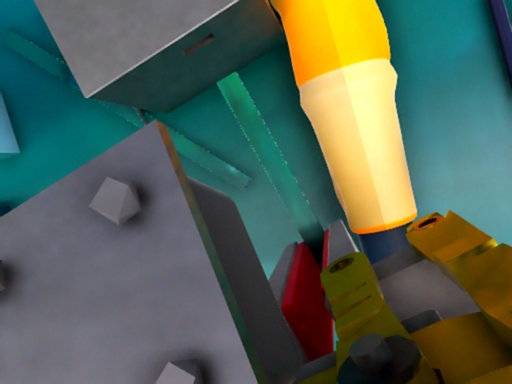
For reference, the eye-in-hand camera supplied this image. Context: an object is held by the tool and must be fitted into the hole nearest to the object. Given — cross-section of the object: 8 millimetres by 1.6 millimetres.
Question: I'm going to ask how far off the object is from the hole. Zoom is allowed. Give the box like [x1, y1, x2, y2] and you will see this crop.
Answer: [130, 0, 280, 150]
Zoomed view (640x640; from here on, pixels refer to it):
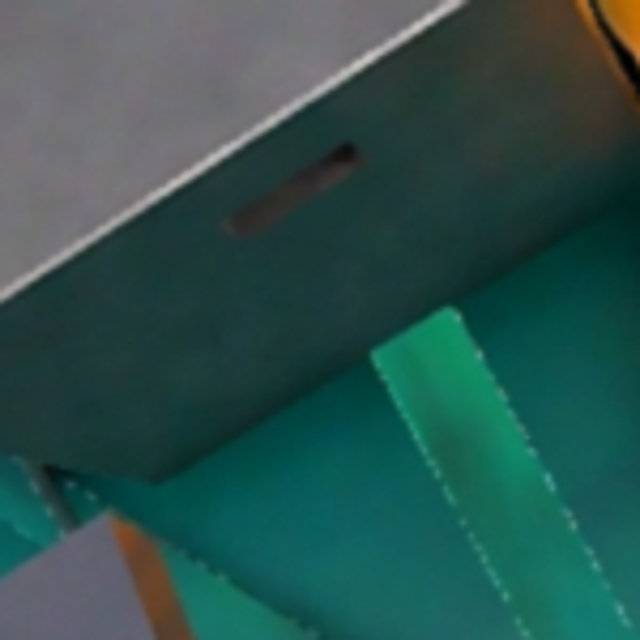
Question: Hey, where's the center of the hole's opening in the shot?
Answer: (294, 192)
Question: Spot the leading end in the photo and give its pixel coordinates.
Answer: (411, 329)
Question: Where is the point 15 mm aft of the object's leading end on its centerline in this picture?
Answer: (497, 485)
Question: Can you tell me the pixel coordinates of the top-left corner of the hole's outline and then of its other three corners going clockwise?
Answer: (215, 225), (348, 141), (371, 160), (243, 242)
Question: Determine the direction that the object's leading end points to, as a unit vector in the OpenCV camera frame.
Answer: [-0.48, -0.88, 0.02]
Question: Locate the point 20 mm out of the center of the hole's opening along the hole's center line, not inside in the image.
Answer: (403, 398)
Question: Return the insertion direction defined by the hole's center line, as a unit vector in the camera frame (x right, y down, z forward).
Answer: [-0.47, -0.88, 0.02]
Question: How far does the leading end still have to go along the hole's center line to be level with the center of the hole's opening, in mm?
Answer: 15.7 mm
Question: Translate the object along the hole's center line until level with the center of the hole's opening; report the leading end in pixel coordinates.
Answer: (324, 165)
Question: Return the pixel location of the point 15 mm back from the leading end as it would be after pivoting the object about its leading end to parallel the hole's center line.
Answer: (495, 486)
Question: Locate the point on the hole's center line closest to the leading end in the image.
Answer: (380, 354)
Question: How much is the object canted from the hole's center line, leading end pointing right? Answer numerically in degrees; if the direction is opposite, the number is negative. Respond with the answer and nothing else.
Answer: -1
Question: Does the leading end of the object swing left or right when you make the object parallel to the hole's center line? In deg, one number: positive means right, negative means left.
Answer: +1
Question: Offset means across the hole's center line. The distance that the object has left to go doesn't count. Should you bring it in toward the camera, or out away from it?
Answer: Out away from it
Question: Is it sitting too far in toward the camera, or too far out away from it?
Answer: Too far in toward the camera
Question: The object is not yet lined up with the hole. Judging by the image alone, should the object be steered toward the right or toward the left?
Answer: Toward the left
